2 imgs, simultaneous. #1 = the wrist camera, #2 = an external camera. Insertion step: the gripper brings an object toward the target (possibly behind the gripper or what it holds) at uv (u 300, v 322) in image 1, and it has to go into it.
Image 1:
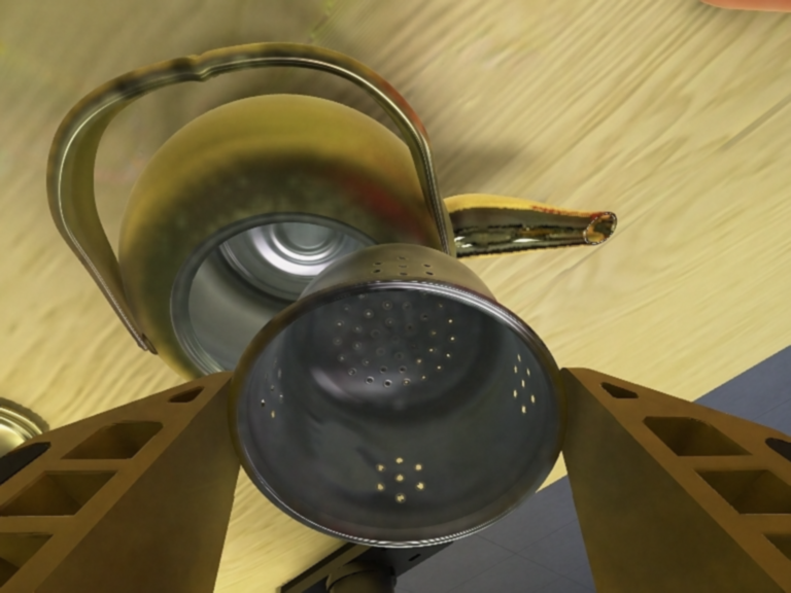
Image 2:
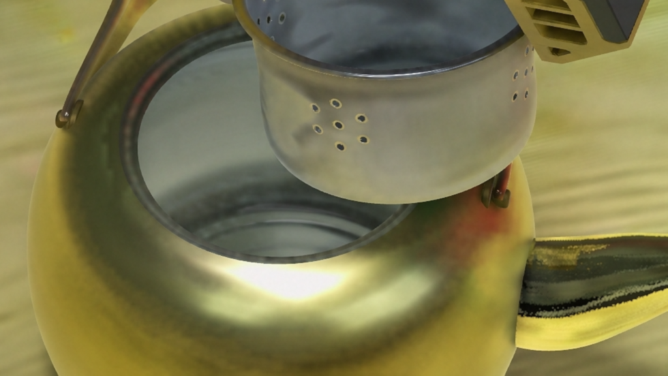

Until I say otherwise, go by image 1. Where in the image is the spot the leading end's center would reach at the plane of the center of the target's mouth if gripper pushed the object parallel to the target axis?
(389, 310)
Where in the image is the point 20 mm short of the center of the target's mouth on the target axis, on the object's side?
(298, 361)
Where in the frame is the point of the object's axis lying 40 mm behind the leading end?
(398, 426)
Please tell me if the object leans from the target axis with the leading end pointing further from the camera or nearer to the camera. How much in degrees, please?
further, 9°
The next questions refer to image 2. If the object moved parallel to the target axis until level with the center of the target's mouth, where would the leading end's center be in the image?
(399, 170)
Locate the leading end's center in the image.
(400, 128)
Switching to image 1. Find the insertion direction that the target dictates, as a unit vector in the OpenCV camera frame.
[-0.16, -0.53, 0.83]
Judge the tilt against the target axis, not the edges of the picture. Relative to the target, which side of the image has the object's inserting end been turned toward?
Right
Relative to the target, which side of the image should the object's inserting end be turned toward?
Left
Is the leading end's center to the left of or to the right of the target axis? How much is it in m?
right, 0.031 m
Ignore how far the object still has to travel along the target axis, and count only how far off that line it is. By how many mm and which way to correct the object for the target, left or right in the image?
31 mm left
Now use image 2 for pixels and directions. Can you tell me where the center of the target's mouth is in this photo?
(281, 136)
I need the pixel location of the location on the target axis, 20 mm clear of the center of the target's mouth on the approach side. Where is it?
(280, 82)
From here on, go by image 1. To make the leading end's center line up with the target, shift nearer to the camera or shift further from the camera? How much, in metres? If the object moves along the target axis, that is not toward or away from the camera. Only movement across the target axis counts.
further, 0.001 m
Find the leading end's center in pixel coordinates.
(396, 338)
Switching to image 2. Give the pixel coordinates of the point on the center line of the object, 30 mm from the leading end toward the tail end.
(393, 26)
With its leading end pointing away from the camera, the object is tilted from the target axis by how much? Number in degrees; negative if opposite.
-12
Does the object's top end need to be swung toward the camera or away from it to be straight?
The top end needs to be swung toward the camera.
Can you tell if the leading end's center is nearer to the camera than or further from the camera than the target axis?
nearer
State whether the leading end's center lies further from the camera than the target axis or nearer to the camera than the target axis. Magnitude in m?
nearer, 0.011 m
